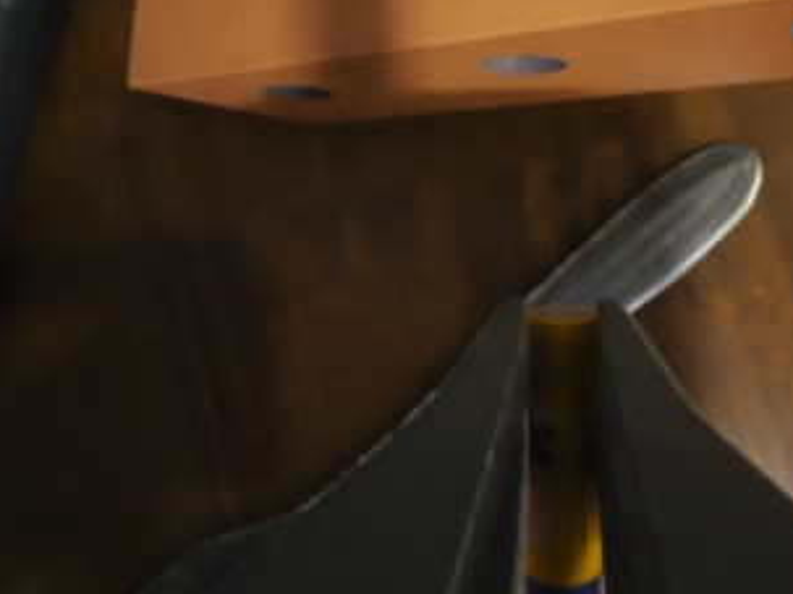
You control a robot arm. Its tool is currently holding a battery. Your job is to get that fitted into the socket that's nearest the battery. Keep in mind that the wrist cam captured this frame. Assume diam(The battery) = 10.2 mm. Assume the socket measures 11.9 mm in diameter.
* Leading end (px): (561, 312)
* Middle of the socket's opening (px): (526, 65)
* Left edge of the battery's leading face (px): (523, 312)
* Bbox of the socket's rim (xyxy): [485, 55, 566, 74]
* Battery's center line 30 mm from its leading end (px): (562, 540)
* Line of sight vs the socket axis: 77°
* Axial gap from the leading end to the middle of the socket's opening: 35.0 mm
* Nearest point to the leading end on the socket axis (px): (524, 310)
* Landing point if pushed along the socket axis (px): (561, 56)
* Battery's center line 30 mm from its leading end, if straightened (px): (562, 557)
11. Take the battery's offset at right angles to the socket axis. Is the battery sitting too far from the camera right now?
No
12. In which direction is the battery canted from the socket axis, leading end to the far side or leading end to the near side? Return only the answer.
Near side
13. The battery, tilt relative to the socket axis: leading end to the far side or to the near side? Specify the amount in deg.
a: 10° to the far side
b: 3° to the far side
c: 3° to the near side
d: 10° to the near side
d
